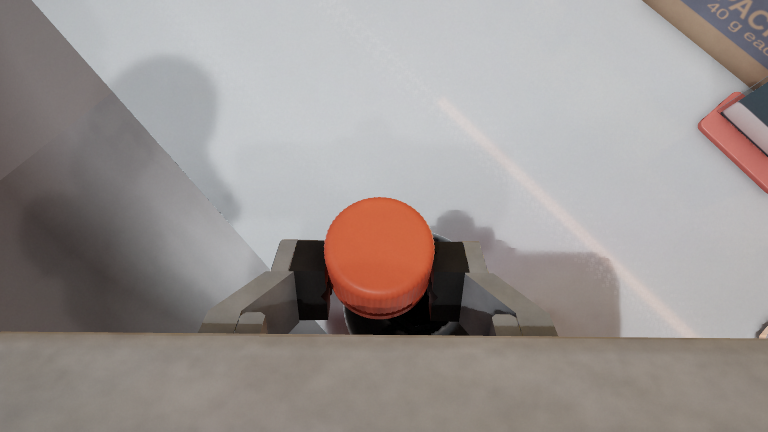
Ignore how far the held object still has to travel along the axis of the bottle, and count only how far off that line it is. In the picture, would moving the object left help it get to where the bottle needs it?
No
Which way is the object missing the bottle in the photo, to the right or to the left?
It's missing it to the left.
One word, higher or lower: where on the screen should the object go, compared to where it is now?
lower
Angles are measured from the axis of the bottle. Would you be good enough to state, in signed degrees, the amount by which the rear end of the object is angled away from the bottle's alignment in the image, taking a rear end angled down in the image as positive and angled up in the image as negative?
-11°
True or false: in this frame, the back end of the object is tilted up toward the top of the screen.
True
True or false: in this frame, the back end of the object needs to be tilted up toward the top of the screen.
False
